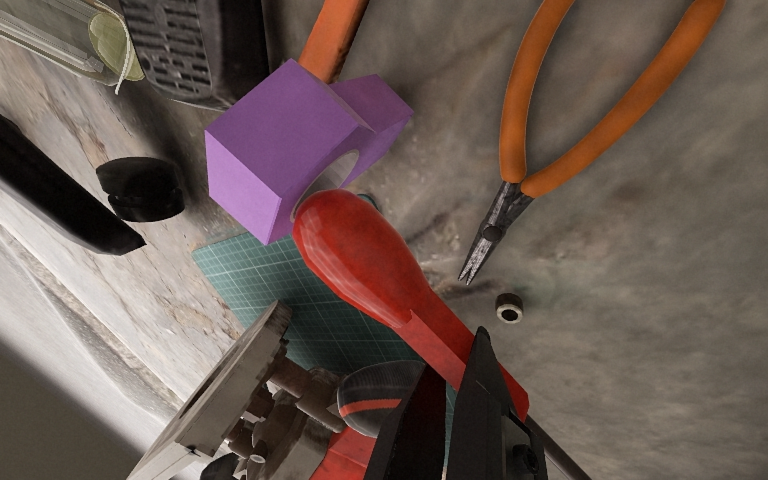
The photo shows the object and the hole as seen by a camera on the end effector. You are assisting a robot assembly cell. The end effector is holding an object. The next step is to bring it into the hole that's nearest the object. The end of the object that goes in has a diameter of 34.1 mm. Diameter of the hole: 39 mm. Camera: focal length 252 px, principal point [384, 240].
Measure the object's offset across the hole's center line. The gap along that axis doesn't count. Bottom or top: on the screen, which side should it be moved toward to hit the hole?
top

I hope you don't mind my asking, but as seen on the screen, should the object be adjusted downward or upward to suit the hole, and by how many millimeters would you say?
Upward, 10 mm

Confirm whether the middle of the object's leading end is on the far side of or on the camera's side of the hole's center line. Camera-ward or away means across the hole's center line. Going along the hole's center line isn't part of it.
Camera's side

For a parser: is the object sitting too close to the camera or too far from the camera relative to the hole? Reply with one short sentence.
It is too close to the camera.

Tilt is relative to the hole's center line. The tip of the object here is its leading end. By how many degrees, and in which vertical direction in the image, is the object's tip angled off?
3° up

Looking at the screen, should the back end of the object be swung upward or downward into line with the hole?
upward

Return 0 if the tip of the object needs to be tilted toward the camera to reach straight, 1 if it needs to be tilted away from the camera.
0

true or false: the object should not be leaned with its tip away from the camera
true
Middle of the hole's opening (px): [326, 187]
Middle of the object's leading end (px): [310, 203]
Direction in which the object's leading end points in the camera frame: [-0.70, -0.71, 0.02]
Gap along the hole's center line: 2 mm
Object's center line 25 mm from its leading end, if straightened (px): [356, 246]
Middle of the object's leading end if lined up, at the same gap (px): [330, 191]
